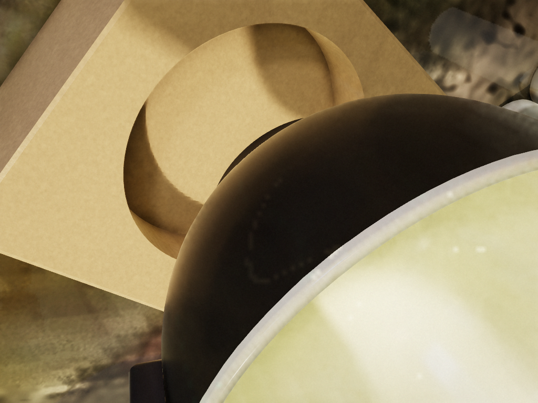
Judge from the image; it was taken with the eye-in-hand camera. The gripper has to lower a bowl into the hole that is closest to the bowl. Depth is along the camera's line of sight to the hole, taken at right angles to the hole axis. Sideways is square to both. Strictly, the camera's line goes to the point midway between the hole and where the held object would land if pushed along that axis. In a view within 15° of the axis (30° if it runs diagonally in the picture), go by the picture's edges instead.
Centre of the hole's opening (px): x=254, y=156
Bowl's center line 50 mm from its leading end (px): x=397, y=326
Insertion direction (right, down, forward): [-0.47, -0.50, 0.72]
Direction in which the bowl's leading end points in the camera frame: [-0.42, -0.58, 0.69]
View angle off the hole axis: 40°
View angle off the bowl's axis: 47°
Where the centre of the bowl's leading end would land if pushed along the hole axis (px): x=235, y=137
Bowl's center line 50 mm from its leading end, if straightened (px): x=410, y=309
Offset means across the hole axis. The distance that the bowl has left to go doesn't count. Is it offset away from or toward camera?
Toward
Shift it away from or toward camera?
Away
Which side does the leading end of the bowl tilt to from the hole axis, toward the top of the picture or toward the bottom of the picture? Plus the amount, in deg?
Up, 5°
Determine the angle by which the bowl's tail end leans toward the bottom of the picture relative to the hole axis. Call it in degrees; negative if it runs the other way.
5
